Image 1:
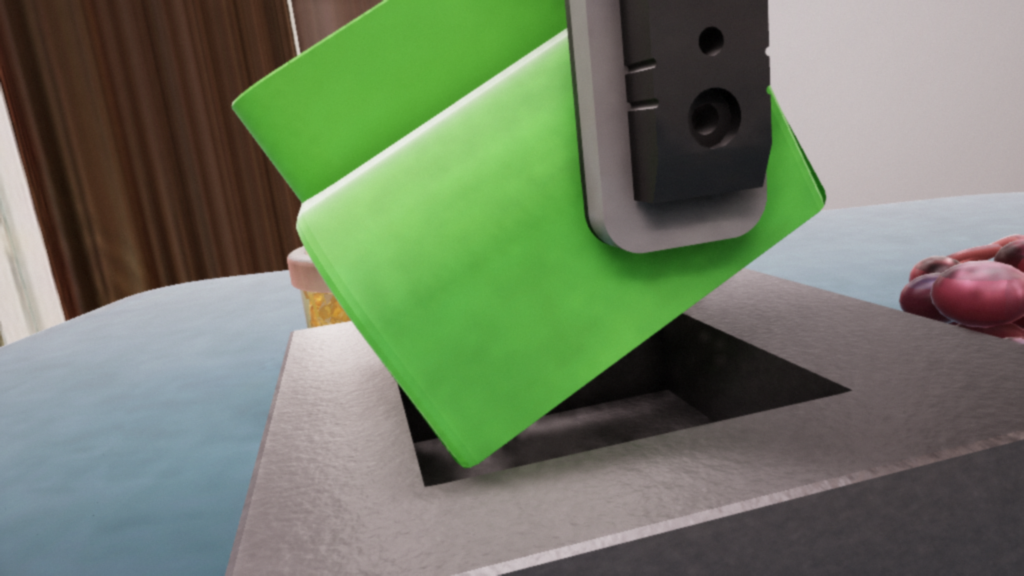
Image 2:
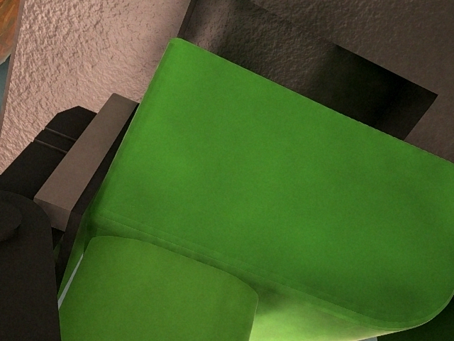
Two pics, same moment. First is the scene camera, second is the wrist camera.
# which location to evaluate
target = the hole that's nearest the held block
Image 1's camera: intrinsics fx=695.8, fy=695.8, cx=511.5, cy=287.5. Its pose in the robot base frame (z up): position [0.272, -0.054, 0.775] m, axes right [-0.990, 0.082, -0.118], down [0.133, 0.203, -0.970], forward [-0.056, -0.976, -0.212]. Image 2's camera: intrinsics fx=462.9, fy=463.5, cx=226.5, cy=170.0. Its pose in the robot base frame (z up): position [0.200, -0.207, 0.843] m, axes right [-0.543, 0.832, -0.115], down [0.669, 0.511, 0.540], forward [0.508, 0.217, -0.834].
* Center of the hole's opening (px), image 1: (578, 368)
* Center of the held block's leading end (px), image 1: (574, 289)
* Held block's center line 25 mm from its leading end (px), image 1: (500, 170)
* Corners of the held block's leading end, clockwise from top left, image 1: (407, 344), (637, 181), (831, 203), (465, 474)
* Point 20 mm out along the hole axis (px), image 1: (567, 262)
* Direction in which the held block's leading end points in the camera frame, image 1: [0.52, 0.79, 0.31]
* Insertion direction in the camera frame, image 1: [0.12, 0.97, 0.21]
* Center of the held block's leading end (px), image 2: (264, 172)
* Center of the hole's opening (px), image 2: (263, 143)
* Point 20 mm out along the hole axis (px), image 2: (259, 184)
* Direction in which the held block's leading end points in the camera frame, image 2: [0.26, -0.82, 0.51]
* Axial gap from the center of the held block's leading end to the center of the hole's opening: 15.1 mm
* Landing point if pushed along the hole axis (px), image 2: (267, 142)
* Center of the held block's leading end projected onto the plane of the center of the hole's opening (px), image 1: (582, 369)
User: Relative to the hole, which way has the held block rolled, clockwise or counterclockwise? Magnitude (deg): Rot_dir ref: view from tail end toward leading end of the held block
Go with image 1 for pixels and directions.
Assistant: 1 degree counterclockwise
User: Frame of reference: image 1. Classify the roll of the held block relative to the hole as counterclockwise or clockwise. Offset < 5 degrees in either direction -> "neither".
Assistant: neither
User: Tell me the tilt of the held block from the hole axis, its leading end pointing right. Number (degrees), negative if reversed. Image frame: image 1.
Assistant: 24
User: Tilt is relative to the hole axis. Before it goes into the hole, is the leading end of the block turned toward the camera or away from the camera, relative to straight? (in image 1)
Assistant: away
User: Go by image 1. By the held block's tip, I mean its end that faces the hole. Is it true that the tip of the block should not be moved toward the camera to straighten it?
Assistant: No
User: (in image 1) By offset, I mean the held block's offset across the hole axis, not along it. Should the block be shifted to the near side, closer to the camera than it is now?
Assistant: No
